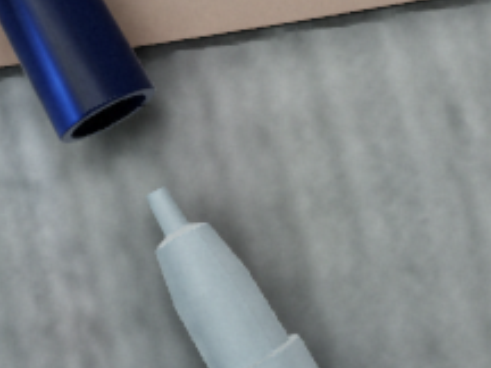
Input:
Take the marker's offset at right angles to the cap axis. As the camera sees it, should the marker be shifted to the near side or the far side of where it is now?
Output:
the near side
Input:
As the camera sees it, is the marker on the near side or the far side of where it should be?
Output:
the far side
